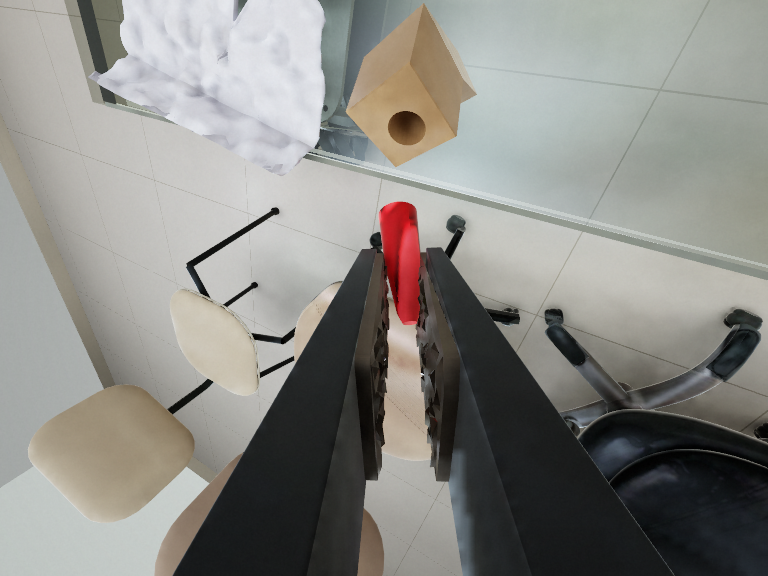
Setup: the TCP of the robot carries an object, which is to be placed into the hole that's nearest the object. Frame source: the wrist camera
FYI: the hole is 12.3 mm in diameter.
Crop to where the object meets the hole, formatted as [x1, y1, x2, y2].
[230, 0, 610, 380]
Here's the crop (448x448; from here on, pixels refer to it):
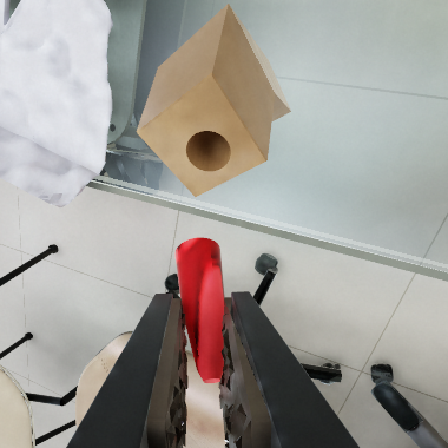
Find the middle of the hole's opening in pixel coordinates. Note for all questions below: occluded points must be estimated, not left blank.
(208, 152)
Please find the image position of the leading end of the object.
(197, 252)
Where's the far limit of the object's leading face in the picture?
(194, 266)
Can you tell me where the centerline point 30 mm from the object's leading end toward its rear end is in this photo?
(210, 371)
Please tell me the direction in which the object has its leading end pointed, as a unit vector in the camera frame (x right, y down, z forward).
[-0.07, -0.91, 0.40]
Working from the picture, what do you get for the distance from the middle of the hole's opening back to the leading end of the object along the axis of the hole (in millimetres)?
32.6 mm
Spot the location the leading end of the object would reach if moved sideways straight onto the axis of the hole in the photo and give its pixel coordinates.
(188, 248)
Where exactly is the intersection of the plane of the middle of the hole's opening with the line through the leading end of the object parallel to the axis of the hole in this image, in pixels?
(216, 157)
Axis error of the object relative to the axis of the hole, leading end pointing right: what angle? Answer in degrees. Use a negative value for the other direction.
-14
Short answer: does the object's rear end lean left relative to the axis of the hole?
no
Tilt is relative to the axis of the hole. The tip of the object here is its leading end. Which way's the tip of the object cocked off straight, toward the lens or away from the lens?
Away
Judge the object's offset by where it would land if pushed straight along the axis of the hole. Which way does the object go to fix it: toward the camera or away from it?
Toward the camera, 1.0 mm.
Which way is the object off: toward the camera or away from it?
Away from the camera, 1.0 mm.
